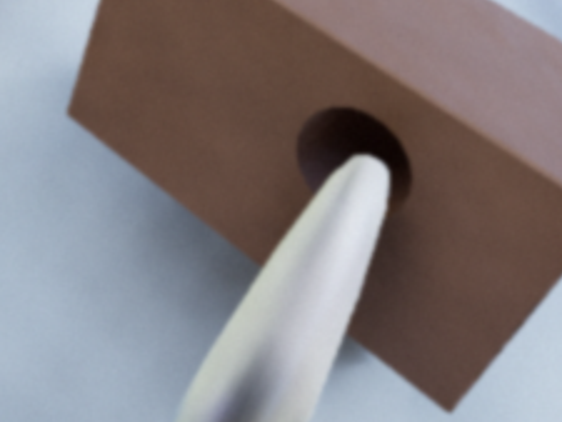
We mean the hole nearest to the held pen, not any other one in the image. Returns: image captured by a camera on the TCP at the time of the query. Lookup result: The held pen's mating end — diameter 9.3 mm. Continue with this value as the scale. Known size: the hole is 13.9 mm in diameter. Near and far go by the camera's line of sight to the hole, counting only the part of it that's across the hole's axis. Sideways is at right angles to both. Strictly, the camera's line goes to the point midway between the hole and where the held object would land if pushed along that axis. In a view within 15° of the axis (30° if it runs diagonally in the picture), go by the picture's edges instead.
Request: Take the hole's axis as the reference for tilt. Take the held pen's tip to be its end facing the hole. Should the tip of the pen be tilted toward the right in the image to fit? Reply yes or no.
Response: yes
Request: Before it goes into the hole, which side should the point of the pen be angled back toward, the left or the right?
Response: It should be angled back toward the right.
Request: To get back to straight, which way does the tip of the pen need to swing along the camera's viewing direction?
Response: Away from the camera
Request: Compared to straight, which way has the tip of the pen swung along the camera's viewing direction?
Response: Toward the camera
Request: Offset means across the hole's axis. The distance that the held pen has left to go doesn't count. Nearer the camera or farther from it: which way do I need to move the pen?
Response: Farther from it.
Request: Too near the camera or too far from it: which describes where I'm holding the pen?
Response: Too near the camera.
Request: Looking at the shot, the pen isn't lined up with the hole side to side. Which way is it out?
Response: Right
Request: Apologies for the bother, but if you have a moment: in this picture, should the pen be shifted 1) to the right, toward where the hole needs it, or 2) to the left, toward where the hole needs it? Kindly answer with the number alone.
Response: 2
